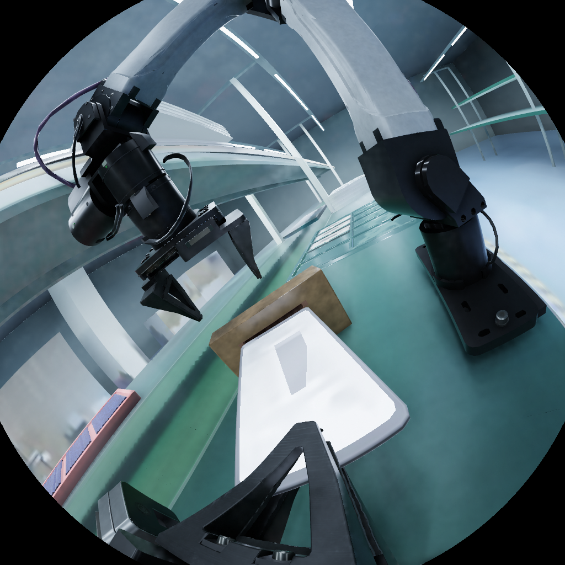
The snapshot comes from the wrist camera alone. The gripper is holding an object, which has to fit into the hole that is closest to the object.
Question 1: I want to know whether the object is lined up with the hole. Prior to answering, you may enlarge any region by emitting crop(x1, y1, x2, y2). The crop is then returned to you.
crop(210, 270, 410, 470)
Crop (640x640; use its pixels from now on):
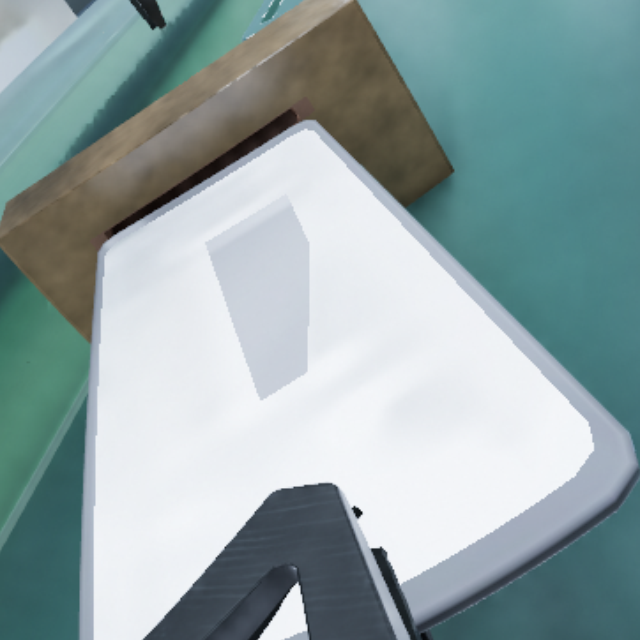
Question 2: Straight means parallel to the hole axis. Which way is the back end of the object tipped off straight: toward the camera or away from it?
The back end is tipped toward the camera.
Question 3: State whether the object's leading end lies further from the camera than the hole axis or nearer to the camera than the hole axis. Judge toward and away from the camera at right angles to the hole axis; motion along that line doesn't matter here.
nearer
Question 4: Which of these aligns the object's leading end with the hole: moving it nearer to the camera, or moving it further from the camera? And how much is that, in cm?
0.83 cm further
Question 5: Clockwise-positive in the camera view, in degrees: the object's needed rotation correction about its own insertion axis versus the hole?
-2°
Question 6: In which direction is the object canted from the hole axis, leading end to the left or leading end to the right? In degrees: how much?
1° right
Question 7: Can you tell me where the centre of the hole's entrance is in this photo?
x=201, y=178
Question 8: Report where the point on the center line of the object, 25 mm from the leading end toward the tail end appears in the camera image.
x=215, y=214
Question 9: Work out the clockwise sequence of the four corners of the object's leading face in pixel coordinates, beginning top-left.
x=108, y=237, x=300, y=120, x=306, y=131, x=116, y=247
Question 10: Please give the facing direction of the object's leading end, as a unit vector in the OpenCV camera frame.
[-0.14, -0.15, 0.98]
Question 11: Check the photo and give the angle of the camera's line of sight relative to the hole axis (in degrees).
24
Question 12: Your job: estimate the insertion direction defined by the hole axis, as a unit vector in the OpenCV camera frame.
[-0.17, -0.20, 0.97]
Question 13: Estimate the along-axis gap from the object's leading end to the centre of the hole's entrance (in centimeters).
2.68
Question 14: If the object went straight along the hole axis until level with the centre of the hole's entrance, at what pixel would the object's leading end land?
x=197, y=157
